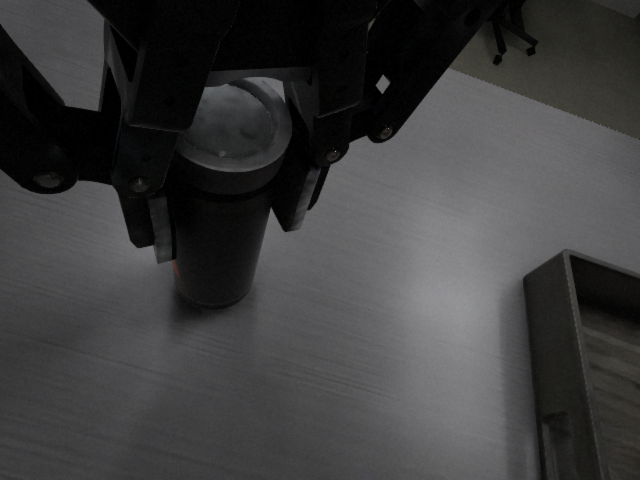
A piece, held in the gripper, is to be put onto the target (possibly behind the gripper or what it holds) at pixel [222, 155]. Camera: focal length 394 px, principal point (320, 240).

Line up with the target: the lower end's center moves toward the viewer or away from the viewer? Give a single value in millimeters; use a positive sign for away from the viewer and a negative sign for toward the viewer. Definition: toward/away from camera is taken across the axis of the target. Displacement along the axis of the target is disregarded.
-0.3
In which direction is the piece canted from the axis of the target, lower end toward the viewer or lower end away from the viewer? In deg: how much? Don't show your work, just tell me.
Away, 6°
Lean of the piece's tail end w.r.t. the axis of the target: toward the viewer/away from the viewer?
Toward
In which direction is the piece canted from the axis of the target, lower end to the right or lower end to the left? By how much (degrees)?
Left, 3°
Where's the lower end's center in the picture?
(223, 141)
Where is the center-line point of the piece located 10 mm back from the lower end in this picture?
(226, 120)
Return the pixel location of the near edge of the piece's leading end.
(219, 194)
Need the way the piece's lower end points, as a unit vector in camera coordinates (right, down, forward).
[-0.30, 0.42, 0.85]
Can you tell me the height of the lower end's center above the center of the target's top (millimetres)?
6.4 mm
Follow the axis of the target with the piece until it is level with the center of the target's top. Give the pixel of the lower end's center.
(222, 155)
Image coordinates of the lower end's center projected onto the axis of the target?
(222, 142)
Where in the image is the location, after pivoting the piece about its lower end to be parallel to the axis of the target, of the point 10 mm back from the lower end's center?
(224, 117)
